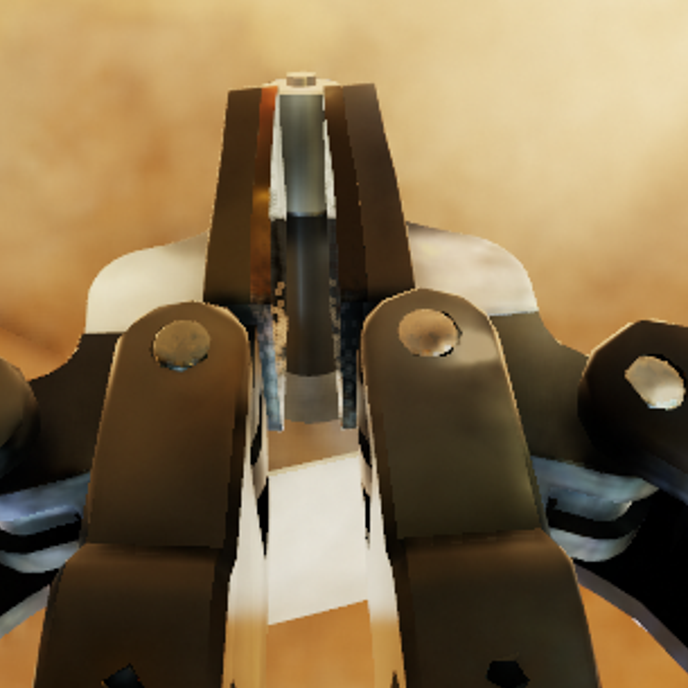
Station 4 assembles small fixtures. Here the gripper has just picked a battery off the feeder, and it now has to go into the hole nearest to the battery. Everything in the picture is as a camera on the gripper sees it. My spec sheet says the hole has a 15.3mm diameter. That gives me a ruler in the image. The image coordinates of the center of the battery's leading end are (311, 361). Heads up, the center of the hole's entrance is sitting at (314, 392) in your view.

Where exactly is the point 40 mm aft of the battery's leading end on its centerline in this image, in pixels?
(302, 104)
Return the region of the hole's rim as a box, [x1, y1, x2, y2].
[264, 364, 365, 423]
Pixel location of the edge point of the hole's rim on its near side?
(316, 423)
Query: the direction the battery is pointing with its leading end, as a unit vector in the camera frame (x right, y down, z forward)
[0.04, 0.87, 0.48]
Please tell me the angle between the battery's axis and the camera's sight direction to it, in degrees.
56°
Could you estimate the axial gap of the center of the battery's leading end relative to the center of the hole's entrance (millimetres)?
3.8 mm
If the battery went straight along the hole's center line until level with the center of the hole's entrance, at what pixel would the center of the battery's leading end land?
(311, 382)
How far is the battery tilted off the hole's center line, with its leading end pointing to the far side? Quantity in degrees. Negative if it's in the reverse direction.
0
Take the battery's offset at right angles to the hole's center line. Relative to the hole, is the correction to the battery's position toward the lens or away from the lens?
Toward the lens
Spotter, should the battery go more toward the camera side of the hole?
Yes
